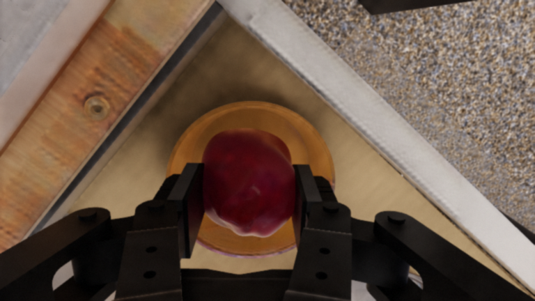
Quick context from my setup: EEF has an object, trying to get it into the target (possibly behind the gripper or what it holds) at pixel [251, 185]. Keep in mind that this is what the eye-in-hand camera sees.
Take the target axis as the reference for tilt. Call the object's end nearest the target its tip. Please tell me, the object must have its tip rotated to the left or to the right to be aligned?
To the right.

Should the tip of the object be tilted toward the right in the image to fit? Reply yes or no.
yes

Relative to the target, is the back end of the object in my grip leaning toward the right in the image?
Yes

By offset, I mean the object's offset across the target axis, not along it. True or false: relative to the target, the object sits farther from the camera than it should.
False

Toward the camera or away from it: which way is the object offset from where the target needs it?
Toward

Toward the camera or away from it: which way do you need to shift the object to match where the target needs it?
Away

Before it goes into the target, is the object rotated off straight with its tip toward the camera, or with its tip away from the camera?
It's rotated with its tip toward the camera.

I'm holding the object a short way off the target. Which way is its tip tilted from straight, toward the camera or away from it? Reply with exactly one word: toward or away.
toward

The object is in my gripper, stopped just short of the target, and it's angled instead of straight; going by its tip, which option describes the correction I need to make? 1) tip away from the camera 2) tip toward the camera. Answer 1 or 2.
1

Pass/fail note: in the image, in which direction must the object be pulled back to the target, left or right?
Right

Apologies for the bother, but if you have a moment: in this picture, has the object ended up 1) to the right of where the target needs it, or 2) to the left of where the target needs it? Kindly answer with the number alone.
2

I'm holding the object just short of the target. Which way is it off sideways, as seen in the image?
Left.
